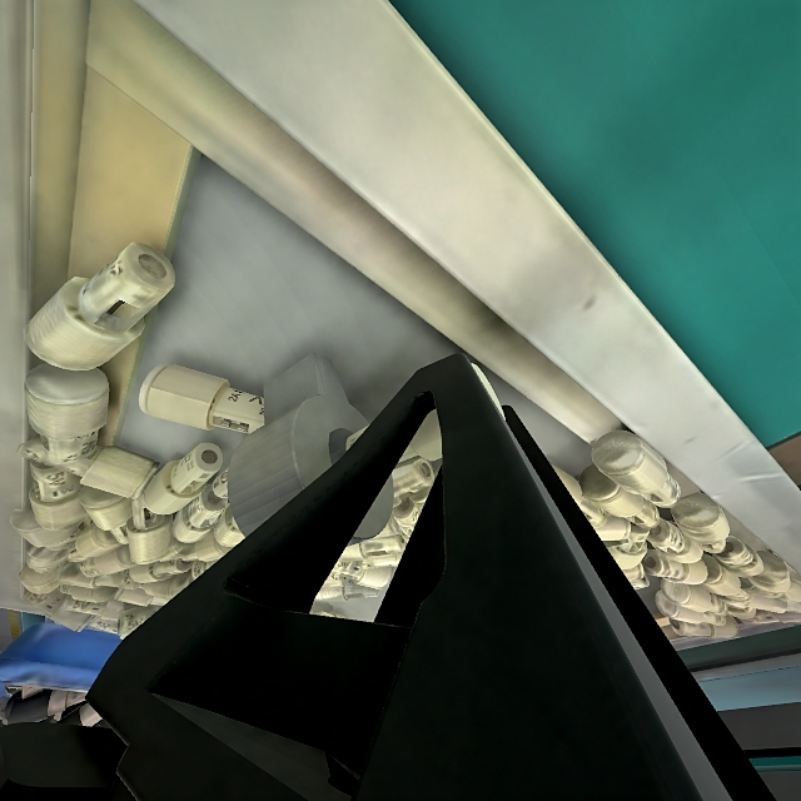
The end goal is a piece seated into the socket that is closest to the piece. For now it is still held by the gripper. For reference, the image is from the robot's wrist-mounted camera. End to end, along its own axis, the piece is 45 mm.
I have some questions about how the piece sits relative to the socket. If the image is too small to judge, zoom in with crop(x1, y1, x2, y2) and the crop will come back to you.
crop(290, 320, 540, 570)
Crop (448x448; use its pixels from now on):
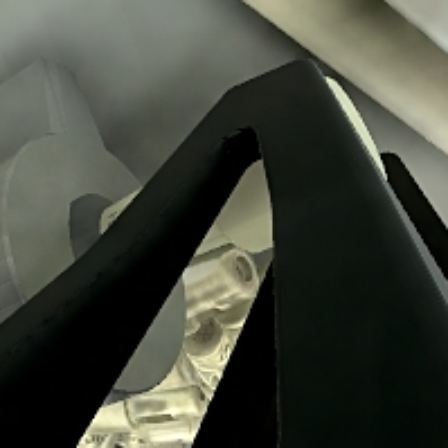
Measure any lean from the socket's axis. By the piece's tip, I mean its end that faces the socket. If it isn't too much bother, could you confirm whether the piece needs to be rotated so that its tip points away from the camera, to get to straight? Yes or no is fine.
No
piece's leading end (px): (122, 246)
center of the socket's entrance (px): (110, 251)
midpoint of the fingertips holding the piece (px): (314, 126)
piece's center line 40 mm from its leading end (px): (329, 146)
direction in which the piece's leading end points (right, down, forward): [-0.80, 0.44, 0.41]
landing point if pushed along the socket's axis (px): (112, 251)
